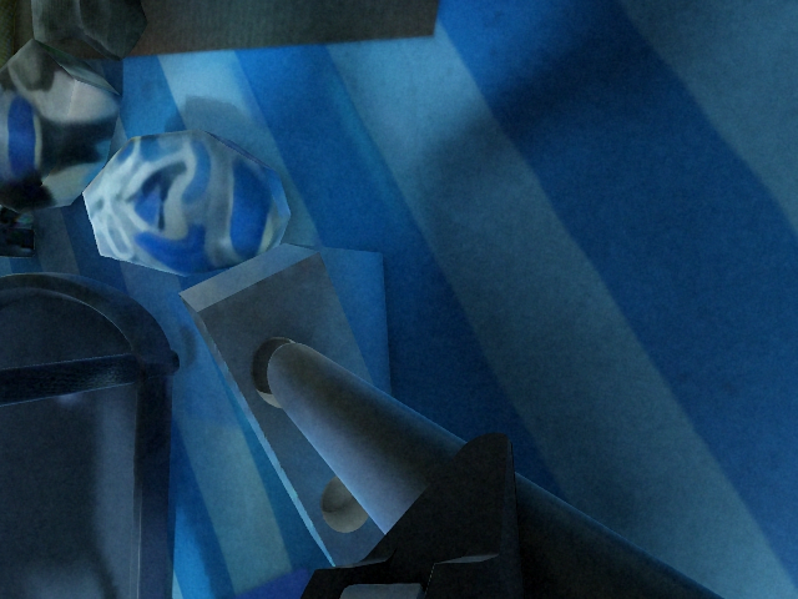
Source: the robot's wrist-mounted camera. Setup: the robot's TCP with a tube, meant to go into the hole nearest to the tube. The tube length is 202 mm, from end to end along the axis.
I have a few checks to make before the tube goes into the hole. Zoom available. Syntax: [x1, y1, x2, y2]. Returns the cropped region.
[120, 180, 510, 570]
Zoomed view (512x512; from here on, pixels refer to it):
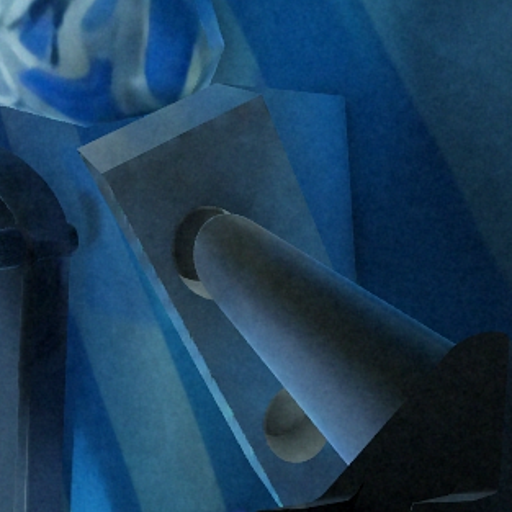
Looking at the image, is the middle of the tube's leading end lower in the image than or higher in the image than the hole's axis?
Higher
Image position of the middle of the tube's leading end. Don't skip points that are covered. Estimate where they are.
(237, 263)
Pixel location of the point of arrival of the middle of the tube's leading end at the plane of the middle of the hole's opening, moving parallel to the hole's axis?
(219, 248)
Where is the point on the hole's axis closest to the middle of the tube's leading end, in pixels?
(232, 269)
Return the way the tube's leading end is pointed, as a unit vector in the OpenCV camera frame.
[-0.42, -0.07, 0.90]
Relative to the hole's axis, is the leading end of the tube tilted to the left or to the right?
Right
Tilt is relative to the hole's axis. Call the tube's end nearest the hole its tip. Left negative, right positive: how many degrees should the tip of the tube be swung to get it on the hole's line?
-7°
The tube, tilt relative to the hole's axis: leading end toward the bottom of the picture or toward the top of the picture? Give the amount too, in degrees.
Down, 7 deg
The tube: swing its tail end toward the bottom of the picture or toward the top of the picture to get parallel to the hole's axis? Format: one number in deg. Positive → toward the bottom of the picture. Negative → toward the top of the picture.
+7
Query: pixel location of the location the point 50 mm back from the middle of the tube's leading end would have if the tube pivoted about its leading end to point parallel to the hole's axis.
(314, 328)
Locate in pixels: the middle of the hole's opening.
(214, 253)
